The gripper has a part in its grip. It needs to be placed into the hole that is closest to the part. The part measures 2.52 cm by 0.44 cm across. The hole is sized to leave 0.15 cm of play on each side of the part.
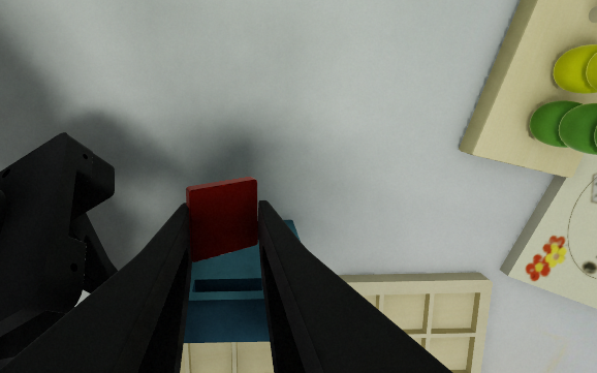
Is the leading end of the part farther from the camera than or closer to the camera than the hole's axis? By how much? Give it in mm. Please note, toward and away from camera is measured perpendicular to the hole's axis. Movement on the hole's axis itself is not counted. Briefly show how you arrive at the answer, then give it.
Leading end at (224, 251), hole at (227, 285)
Gap along the axis ≈ 22.2 mm
Pushed straight in, it lands at (227, 306)
Its miss has a component of 21.0 px closer to the camera
Scale that way ≈ 1.89 px/mm
Offset = 21.0 / 1.89 = 11.1 mm
Answer: Closer, 11.1 mm
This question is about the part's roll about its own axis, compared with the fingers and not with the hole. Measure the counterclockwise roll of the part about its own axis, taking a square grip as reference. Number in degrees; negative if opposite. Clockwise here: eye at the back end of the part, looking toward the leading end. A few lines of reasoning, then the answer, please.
Across its leading end, its midline runs from (190, 260) to (255, 242)
Square in the fingers, that would run from (189, 252) to (259, 249)
So it's rolled about 24° counterclockwise
Answer: 24
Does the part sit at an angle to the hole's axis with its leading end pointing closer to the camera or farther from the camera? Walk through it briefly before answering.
Leading end at (224, 251)
20 mm back along its center line: (223, 197)
If it were straight, that would be at (222, 198)
The difference has a component of 0.8 px farther from the camera
At about 1.16 px/mm, that's 0.8 / 1.16 = 0.7 mm
Its back end leans asin(0.7 / 20) = 2° that way, so its leading end points closer to the camera
Answer: Closer
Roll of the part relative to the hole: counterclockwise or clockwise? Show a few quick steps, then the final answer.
Across its leading end, its midline runs from (190, 260) to (255, 242)
Matched to the hole, that would run from (189, 251) to (260, 250)
So it's rolled about 26° counterclockwise
Answer: Counterclockwise
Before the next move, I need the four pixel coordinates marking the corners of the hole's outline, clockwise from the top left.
(194, 279), (261, 278), (262, 290), (191, 292)
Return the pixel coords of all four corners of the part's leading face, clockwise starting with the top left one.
(188, 257), (253, 239), (258, 245), (192, 263)
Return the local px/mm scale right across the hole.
2.5
